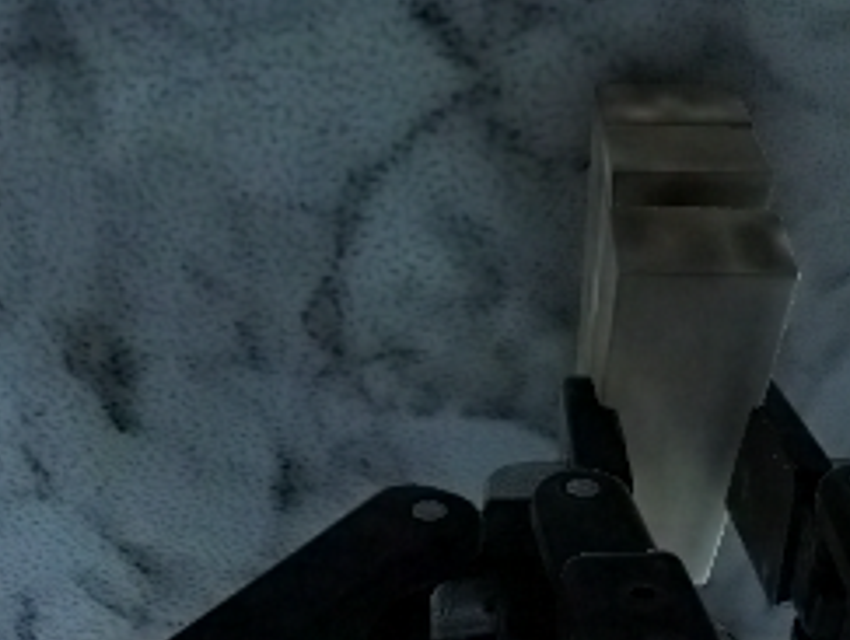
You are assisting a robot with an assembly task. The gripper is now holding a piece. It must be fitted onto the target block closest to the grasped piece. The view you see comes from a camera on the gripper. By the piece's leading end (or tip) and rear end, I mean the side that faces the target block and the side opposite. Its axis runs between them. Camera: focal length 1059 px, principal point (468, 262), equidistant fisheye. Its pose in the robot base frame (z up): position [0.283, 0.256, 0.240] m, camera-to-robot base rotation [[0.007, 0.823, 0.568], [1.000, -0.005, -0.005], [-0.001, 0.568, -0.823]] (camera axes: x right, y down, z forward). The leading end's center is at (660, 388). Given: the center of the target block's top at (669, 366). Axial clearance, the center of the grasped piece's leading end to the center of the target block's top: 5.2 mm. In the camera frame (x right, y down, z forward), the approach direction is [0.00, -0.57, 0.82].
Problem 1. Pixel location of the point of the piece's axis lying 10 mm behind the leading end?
(668, 434)
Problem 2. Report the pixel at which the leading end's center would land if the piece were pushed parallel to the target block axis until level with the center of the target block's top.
(656, 368)
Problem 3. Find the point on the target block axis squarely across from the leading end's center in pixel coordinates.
(674, 386)
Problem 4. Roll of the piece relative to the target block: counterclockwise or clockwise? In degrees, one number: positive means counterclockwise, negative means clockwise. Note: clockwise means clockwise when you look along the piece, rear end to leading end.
-1
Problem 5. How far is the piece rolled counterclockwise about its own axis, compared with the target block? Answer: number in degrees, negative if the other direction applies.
-1
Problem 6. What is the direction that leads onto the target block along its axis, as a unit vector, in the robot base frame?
[0.00, 0.00, -1.00]
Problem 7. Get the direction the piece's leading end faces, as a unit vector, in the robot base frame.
[-0.09, 0.01, -1.00]
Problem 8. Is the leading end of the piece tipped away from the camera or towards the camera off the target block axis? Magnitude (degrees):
5 degrees towards
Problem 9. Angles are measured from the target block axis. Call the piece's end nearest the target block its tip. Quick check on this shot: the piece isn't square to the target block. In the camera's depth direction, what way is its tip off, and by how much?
Toward the camera, 5°
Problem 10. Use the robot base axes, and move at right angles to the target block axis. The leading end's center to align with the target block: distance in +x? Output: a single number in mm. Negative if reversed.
-0.5
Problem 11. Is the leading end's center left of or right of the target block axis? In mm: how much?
2.3 mm left
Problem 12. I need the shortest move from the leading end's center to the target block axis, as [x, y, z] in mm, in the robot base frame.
[-0.5, 2.2, 0.0]
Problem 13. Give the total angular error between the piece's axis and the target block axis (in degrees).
5
